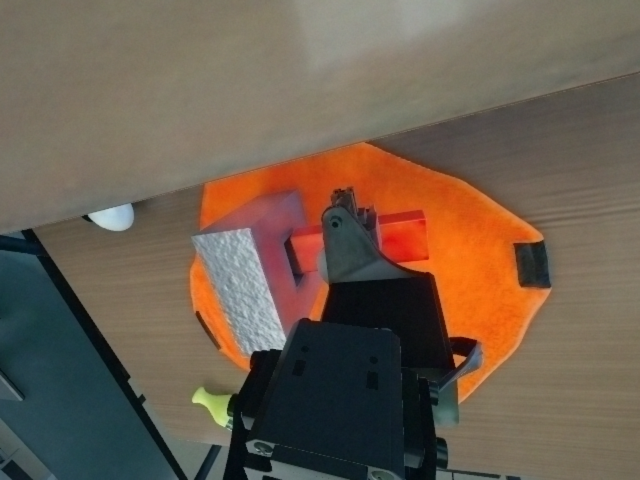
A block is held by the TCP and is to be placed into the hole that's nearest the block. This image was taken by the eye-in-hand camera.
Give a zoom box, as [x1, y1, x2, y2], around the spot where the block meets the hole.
[260, 100, 520, 360]
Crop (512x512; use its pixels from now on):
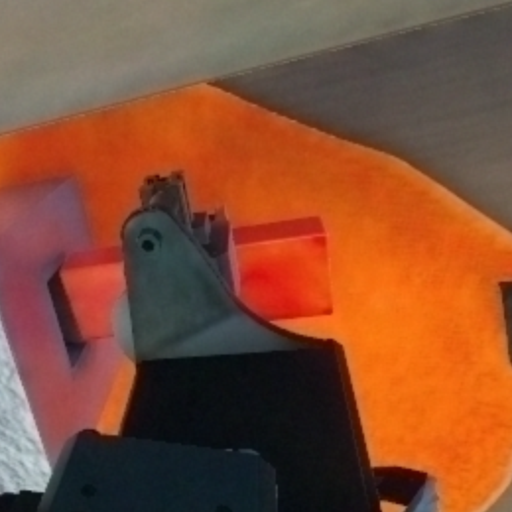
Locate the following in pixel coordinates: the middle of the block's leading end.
[74, 296]
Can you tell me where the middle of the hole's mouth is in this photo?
[68, 314]
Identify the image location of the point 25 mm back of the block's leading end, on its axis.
[141, 288]
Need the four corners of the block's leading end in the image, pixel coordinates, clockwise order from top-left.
[68, 251], [89, 319], [80, 341], [57, 270]
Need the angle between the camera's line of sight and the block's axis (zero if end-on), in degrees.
69
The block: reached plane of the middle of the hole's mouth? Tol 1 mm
Yes
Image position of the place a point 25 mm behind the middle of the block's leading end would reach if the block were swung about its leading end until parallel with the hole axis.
[141, 289]
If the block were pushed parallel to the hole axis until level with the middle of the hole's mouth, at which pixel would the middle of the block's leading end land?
[72, 297]
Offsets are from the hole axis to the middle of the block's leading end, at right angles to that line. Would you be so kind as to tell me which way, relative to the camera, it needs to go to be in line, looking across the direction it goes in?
Toward the camera
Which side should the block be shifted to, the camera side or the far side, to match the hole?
The camera side, 5 mm.
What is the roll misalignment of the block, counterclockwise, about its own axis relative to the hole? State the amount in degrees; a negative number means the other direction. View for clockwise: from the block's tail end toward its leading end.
5
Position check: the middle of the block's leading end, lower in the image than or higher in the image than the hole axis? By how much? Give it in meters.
0.006 m higher
